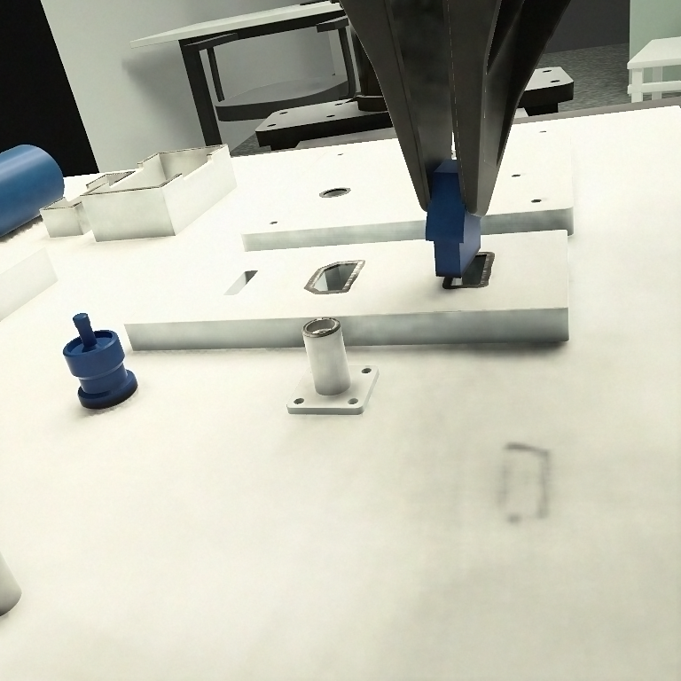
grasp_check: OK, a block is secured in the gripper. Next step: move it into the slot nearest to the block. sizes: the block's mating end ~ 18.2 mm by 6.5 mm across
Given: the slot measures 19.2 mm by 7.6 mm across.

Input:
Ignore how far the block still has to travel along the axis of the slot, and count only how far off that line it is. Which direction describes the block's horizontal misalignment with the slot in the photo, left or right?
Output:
Left
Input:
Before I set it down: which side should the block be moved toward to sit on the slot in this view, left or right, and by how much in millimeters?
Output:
Right, 2.4 millimeters
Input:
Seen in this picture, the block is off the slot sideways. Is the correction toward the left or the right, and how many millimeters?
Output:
Toward the right, 2.4 mm
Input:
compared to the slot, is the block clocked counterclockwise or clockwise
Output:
clockwise
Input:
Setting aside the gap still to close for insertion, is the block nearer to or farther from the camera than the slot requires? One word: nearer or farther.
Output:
nearer
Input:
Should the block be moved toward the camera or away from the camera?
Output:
away from the camera
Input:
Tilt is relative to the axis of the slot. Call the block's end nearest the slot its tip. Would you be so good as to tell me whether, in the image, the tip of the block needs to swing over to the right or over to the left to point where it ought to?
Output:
It needs to swing 3° over to the right.
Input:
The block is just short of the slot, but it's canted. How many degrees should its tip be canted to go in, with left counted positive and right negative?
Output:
-3°
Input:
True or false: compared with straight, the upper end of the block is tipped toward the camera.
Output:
True
